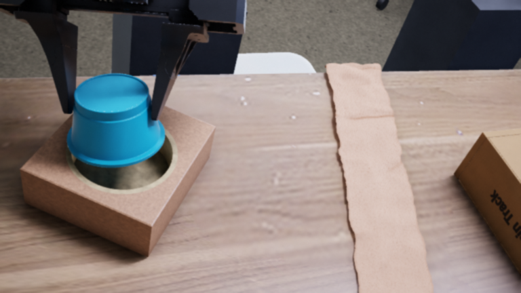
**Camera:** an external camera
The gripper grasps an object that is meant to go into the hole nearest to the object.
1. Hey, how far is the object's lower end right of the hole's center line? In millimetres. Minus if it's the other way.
-5.3
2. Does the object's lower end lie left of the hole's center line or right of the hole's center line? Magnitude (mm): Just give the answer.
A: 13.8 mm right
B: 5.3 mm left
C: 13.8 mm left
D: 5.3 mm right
B
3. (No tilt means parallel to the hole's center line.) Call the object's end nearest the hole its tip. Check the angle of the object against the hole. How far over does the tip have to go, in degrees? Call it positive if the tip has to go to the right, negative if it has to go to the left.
-7°
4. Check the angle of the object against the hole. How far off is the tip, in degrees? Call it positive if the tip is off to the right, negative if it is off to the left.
+7°
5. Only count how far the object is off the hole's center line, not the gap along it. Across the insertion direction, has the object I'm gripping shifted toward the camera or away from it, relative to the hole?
It has shifted away from the camera.
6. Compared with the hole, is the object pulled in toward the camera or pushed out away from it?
Pushed out
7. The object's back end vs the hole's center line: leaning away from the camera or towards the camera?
away
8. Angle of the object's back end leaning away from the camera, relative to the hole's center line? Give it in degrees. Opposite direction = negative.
10
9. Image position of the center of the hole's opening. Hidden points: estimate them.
(123, 150)
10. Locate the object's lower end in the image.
(116, 137)
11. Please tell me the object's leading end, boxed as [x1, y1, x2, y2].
[67, 110, 164, 167]
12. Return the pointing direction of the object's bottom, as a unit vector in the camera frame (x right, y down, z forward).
[-0.07, 0.79, 0.61]
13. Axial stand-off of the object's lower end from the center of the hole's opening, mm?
8.0 mm
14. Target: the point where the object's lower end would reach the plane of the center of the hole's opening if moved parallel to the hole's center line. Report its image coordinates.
(116, 144)
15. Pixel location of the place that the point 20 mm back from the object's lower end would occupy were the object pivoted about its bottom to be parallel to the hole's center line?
(117, 119)
